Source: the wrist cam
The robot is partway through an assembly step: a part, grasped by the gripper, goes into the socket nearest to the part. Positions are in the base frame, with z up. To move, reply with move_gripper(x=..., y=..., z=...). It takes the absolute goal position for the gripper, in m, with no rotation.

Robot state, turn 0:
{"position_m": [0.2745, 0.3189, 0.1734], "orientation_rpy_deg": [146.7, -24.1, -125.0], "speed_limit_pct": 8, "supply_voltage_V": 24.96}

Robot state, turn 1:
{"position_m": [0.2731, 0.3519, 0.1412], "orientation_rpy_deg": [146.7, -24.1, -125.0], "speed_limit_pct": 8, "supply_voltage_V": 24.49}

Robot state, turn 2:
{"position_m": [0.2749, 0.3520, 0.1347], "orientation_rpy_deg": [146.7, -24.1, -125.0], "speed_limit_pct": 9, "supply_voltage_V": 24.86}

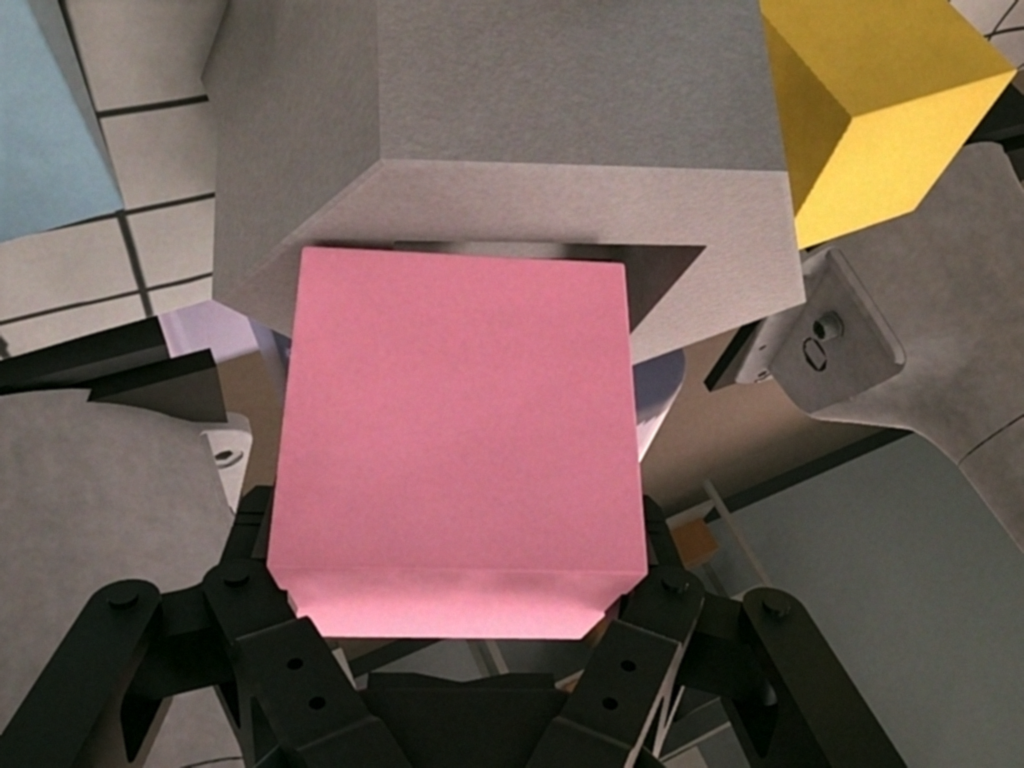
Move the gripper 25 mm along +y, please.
move_gripper(x=0.2749, y=0.3770, z=0.1347)
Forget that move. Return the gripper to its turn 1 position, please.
move_gripper(x=0.2731, y=0.3519, z=0.1412)
